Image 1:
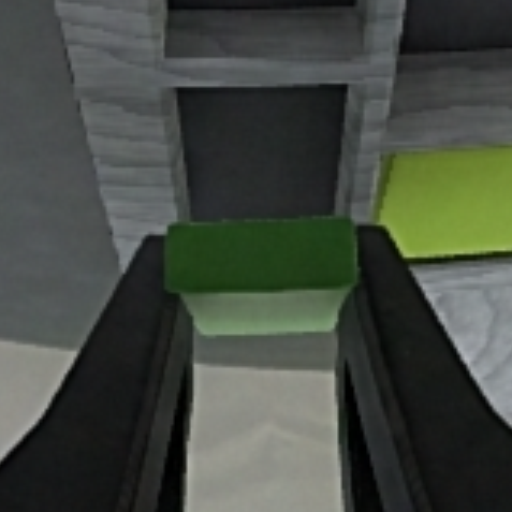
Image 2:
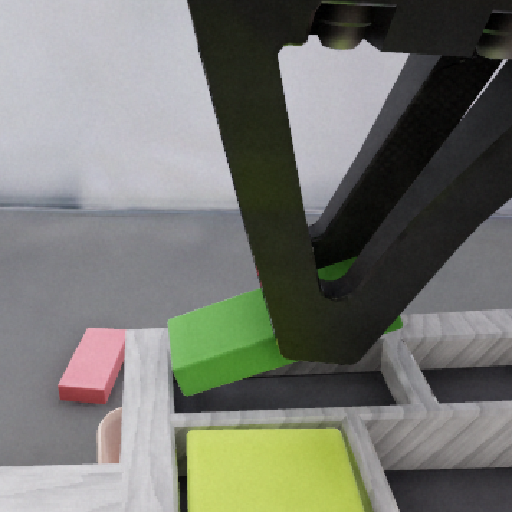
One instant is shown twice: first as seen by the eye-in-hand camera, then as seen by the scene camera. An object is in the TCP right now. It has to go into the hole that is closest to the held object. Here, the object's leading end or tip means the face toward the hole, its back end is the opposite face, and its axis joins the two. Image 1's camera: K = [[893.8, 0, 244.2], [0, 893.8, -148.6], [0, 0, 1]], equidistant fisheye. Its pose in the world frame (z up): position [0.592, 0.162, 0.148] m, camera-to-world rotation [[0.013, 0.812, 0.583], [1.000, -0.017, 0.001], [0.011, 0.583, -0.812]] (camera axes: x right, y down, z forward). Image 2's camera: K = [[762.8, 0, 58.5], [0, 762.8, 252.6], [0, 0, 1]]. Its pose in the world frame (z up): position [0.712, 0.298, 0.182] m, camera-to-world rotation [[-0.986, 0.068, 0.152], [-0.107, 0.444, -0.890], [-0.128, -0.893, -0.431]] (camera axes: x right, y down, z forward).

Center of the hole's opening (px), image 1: [263, 199]
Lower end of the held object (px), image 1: [263, 257]
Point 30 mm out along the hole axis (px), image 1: [270, 418]
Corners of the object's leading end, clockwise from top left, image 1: [164, 221], [354, 213], [331, 280], [199, 286]
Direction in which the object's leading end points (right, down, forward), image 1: [-0.03, -0.80, 0.60]
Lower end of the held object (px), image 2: [281, 338]
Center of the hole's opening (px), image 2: [281, 374]
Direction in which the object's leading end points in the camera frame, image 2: [0.42, 0.82, 0.38]
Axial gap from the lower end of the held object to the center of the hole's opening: 8.7 mm
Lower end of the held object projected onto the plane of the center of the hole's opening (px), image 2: [282, 373]
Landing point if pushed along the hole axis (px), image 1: [261, 199]

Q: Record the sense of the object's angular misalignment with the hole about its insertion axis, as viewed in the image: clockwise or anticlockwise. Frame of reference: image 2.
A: anticlockwise

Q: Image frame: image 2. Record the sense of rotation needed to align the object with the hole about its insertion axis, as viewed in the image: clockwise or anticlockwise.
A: clockwise

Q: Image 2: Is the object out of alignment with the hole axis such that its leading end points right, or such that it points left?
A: Right
